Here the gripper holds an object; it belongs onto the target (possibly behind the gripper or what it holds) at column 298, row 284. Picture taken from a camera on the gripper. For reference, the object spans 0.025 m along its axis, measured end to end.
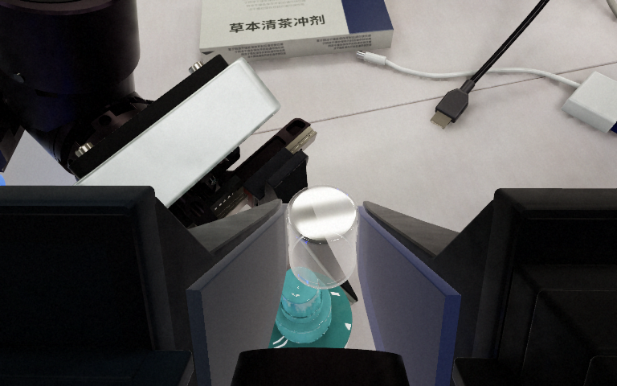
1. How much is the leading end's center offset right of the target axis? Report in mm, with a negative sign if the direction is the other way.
8.8

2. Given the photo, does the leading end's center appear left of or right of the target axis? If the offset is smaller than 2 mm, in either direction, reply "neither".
right

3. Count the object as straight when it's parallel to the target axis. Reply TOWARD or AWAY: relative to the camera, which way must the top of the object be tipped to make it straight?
TOWARD

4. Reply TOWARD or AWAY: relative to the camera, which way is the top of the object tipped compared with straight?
AWAY

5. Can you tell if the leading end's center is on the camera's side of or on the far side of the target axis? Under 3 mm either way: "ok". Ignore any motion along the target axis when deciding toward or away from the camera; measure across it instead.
ok

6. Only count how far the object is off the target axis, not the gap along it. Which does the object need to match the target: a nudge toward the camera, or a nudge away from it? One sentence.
It needs a nudge away from the camera.
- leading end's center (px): [322, 258]
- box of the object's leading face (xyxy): [289, 230, 355, 289]
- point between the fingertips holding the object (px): [322, 219]
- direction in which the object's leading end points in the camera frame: [0.03, 0.61, 0.79]
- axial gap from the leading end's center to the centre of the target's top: 28.8 mm
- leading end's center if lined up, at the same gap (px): [293, 254]
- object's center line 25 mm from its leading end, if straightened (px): [322, 221]
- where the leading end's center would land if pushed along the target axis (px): [323, 287]
